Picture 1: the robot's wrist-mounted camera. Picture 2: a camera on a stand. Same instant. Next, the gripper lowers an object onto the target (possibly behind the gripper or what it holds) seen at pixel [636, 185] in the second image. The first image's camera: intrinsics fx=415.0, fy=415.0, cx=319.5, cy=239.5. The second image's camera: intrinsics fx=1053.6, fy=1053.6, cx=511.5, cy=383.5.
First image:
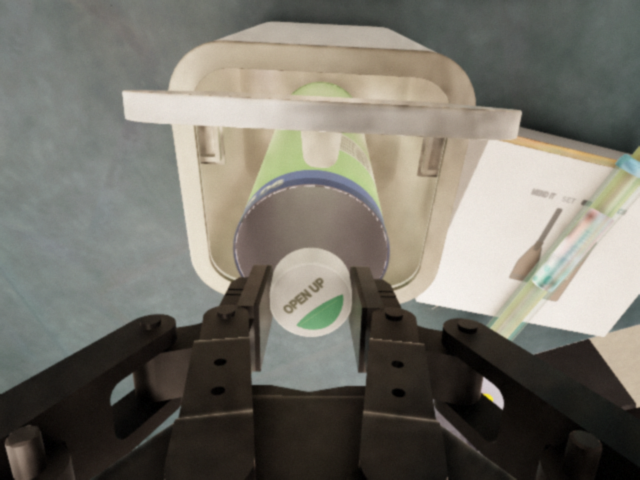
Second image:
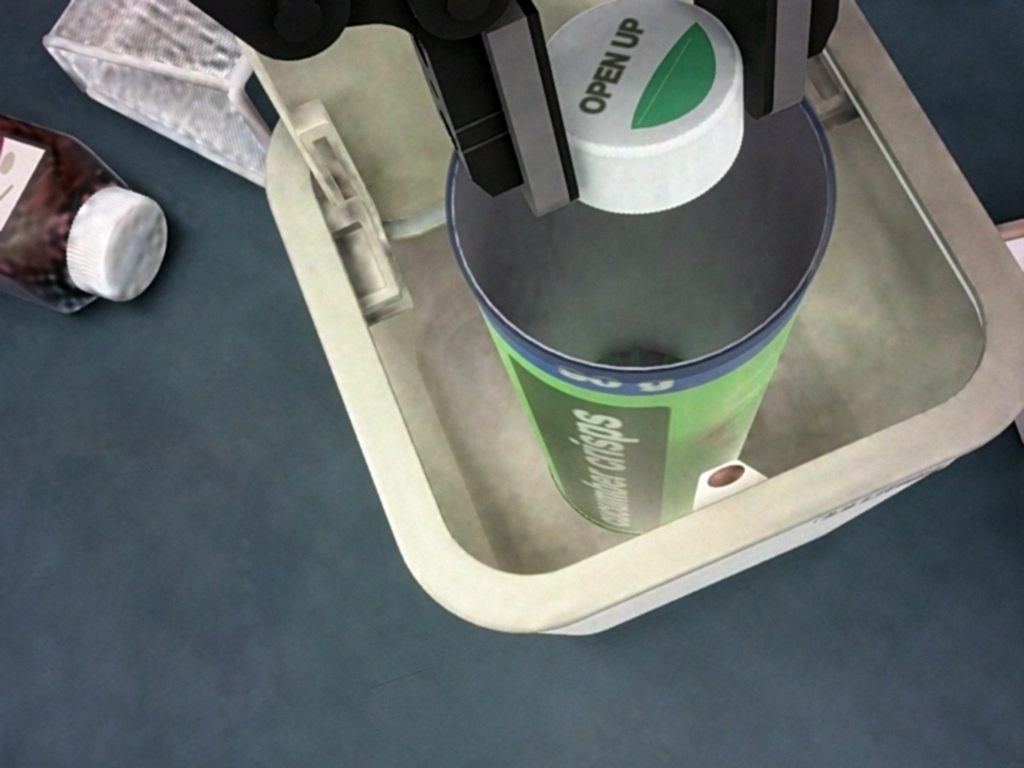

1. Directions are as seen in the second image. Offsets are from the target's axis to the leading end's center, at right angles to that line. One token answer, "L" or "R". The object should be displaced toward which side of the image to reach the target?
L

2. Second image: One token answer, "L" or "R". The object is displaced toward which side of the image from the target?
R

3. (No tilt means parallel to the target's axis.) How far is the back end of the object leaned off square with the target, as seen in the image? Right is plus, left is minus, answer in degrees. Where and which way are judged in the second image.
-3.7°

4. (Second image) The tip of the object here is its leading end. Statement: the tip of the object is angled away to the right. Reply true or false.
true

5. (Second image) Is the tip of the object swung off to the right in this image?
Yes.

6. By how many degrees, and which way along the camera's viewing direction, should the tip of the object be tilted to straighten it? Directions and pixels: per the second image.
11.2° away from the camera
